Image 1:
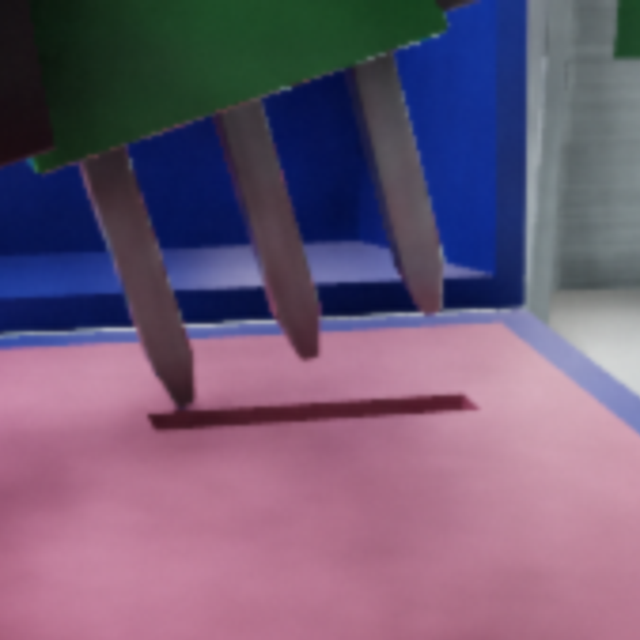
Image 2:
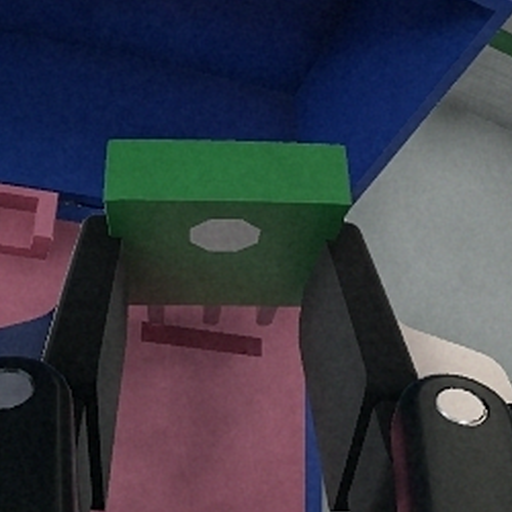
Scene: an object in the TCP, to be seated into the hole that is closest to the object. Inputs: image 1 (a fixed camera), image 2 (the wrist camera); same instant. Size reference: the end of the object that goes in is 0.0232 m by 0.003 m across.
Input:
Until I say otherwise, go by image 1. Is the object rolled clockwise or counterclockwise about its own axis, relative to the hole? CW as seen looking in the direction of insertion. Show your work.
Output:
Across its leading end, its midline runs from (175, 408) to (442, 309)
Matched to the hole, that would run from (174, 407) to (443, 310)
So it's rolled about 2° counterclockwise
Answer: Counterclockwise
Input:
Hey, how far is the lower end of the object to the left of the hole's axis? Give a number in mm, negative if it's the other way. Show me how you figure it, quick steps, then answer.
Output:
Leading end at (310, 358), hole at (315, 411)
Gap along the axis ≈ 3.5 mm
Pushed straight in, it lands at (309, 402)
Its miss has a component of 6.1 px left
Scale that way ≈ 13.29 px/mm
Offset = 6.1 / 13.29 = 0.5 mm
Answer: +0.5
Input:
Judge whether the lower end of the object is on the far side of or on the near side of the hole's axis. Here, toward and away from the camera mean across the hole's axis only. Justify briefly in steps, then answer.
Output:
Image 1: leading end at (310, 358), hole at (315, 411)
Image 2: leading end at (210, 323), hole at (203, 339)
Let g be the gap along the axis, d the offset away from image 1's camera, and s the offset to the right in image 1
s ≈ -0.5 mm
In image 1 it looks 4.0 mm out along the axis: 0.95 g + 0.31 d = 4.0
In image 2 it looks 3.0 mm out along the axis: 0.43 g + 0.8 d + 0.43 s = 3.0
Solving: g = 3.5 mm, d = 2.1 mm
Answer: Far side
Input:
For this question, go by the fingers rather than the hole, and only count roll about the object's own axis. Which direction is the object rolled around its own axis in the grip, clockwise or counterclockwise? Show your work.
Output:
Across its leading end, its midline runs from (175, 408) to (442, 309)
Square in the fingers, that would run from (174, 407) to (443, 310)
So it's rolled about 2° counterclockwise
Answer: Counterclockwise
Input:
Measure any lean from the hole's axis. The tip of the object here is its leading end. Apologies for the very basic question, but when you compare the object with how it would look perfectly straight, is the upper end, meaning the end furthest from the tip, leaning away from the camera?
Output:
No
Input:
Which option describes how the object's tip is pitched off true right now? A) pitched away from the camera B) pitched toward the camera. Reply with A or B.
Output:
A
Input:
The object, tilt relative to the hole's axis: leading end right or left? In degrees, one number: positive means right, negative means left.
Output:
+16
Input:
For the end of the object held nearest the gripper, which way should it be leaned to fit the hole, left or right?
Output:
right
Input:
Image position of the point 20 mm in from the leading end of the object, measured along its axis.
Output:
(231, 93)
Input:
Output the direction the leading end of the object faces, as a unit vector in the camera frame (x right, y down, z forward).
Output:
[0.26, 0.82, 0.51]
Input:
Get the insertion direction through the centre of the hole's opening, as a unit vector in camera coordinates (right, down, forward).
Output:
[-0.03, 0.88, 0.47]
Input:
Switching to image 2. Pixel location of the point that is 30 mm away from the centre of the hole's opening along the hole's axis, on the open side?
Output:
(264, 284)
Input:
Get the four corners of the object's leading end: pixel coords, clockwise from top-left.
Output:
(153, 318), (266, 319), (266, 328), (153, 327)
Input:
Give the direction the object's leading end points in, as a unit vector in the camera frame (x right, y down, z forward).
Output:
[-0.07, 0.32, 0.94]
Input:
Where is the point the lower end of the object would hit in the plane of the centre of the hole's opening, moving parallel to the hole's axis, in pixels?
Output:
(204, 329)
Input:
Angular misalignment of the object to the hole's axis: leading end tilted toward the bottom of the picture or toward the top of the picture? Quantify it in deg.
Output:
Down, 1°
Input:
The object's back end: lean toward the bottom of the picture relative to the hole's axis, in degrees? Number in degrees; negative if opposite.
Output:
-1
